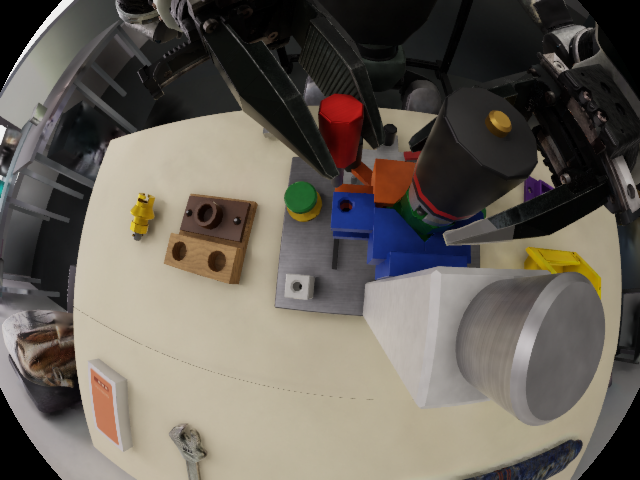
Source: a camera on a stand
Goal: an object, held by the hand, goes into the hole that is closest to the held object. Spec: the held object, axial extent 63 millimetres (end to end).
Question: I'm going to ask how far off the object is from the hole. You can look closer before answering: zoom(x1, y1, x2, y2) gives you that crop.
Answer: zoom(310, 150, 410, 250)
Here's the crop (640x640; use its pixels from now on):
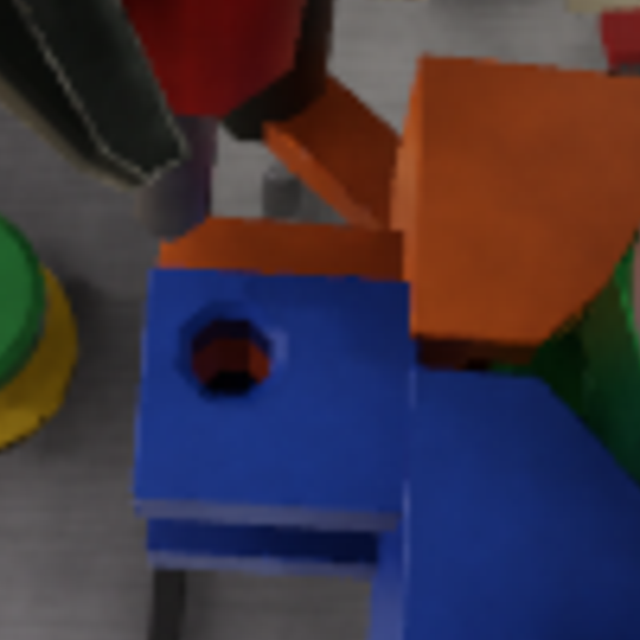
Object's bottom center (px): (167, 230)
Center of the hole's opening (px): (230, 351)
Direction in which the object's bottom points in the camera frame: [0.03, 0.22, 0.98]
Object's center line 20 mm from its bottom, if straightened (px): (156, 124)
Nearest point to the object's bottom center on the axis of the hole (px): (230, 322)
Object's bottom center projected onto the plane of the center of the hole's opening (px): (171, 263)
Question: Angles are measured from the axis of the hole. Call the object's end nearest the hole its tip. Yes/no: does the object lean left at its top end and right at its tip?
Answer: no
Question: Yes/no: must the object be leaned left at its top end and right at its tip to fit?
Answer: yes
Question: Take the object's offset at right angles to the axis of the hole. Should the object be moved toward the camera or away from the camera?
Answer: toward the camera
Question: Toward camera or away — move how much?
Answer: 9 mm toward the camera.
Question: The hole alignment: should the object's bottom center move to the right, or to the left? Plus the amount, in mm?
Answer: Right, 5 mm
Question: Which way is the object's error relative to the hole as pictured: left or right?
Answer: Left
